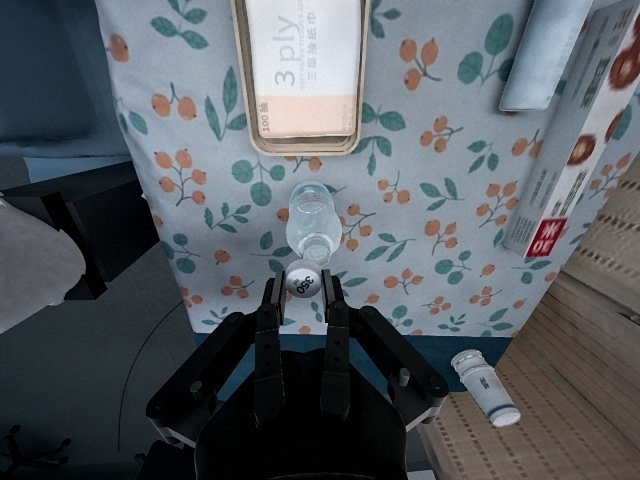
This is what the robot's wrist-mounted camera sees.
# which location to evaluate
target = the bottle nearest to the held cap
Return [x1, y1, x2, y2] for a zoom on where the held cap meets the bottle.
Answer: [240, 220, 340, 320]
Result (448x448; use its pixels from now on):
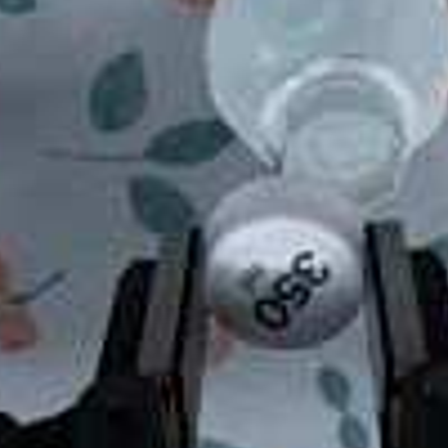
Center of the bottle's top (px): [344, 165]
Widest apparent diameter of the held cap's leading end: 158 px
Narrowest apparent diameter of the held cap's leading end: 128 px
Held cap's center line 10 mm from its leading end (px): [284, 273]
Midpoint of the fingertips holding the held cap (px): [284, 286]
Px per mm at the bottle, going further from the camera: 4.5
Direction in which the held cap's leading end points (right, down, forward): [-0.01, -0.46, 0.89]
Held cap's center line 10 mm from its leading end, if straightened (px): [287, 274]
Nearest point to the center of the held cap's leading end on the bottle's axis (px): [347, 186]
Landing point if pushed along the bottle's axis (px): [286, 217]
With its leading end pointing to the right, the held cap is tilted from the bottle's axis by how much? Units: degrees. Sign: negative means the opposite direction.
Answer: 3
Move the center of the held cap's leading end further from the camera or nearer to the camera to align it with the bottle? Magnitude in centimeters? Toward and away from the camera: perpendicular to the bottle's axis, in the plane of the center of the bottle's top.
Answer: Nearer, 1.12 cm
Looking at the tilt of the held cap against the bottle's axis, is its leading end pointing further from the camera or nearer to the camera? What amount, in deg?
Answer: 0°
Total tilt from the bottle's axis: 3°
